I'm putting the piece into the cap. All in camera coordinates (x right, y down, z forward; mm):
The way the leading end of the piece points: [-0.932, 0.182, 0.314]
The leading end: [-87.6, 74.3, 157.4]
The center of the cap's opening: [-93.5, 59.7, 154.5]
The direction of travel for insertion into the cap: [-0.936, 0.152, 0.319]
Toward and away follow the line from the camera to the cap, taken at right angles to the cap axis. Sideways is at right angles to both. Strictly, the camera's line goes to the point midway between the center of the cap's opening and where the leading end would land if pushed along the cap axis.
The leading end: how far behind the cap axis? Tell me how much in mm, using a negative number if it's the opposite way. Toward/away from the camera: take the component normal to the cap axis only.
9.7

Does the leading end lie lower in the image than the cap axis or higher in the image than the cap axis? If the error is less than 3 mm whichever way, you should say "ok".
Lower

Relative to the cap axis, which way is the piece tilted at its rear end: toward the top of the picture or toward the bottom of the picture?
Up
